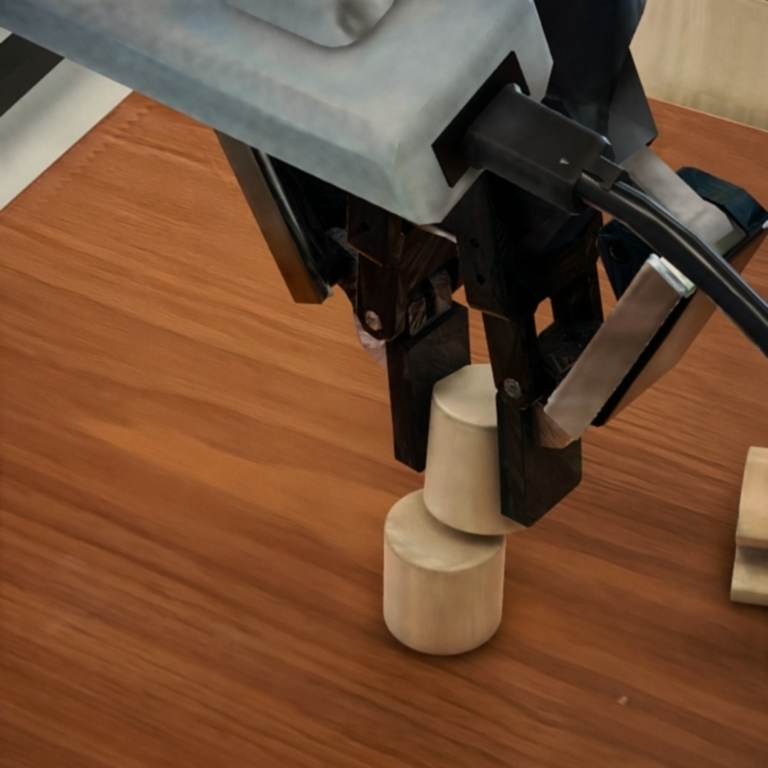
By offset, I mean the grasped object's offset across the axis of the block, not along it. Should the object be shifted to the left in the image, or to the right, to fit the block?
It should be shifted to the left.

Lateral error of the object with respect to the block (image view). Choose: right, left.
Right

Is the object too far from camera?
Yes

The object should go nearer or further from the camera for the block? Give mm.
Nearer, 5 mm.

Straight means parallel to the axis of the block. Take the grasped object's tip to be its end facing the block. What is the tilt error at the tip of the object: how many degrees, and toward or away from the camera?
10° toward the camera

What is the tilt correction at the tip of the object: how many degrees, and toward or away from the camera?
10° away from the camera

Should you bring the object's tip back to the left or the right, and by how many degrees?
The right, 3°
